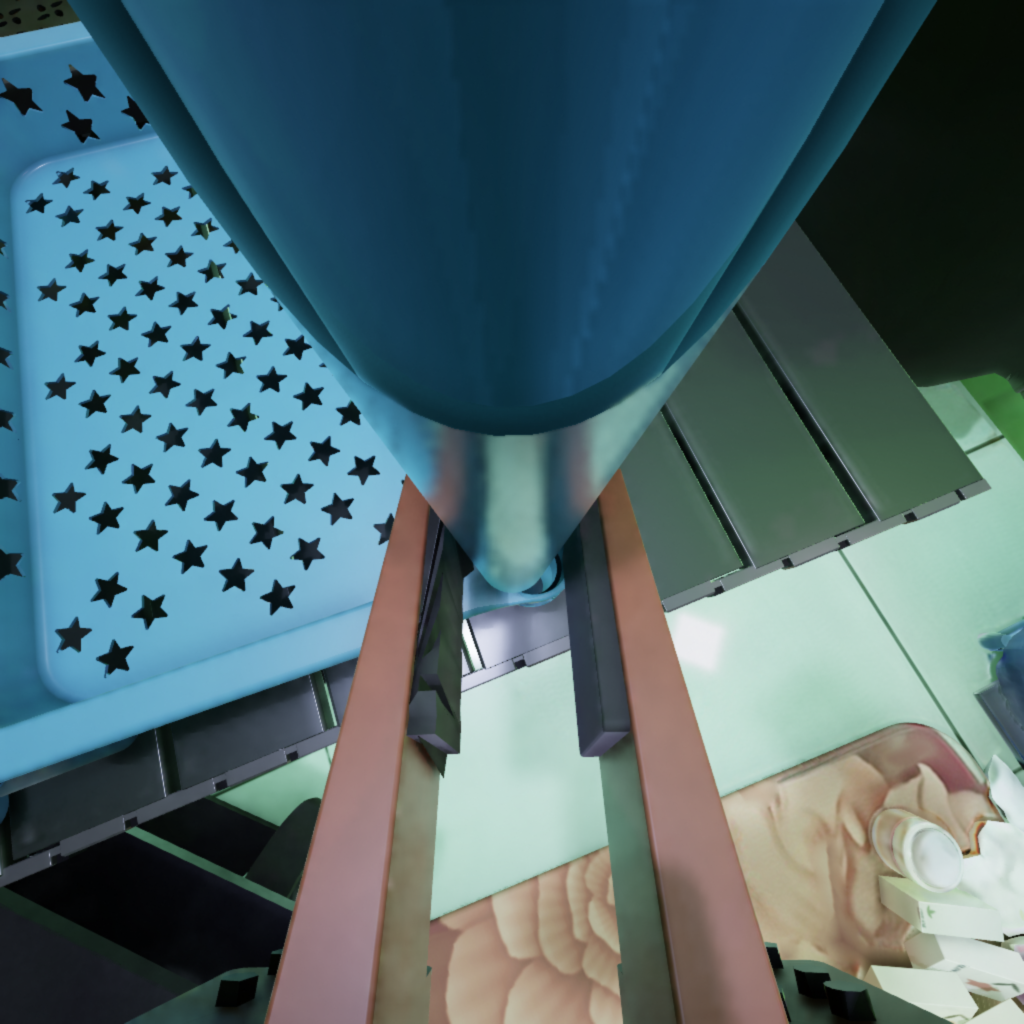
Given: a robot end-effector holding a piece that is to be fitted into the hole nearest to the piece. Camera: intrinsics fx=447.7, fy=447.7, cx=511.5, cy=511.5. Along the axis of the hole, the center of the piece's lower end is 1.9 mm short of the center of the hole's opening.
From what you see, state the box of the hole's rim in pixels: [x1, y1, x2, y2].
[497, 523, 569, 594]

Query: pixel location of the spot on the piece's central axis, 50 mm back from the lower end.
(511, 512)

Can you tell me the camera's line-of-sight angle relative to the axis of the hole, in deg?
10.3 degrees

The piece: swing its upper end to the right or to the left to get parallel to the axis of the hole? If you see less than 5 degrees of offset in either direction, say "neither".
neither

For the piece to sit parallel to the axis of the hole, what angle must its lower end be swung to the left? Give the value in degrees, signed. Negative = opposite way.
0.3

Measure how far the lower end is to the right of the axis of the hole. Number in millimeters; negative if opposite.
-5.7

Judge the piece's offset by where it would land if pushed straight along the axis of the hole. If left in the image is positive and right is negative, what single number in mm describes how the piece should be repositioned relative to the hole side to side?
-5.7 mm

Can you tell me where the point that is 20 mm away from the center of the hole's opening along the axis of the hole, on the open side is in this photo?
(537, 542)

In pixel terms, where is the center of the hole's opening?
(533, 557)

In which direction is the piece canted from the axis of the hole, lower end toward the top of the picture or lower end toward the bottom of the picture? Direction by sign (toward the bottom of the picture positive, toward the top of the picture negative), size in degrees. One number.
-1.1

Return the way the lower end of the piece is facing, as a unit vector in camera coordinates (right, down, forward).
[0.00, 0.25, 0.97]

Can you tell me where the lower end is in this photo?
(512, 559)

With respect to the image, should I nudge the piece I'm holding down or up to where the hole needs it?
up

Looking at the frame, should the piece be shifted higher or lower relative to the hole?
Higher

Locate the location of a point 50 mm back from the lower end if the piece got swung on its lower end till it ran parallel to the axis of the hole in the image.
(513, 506)

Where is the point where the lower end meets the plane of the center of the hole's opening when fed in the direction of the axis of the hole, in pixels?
(512, 560)
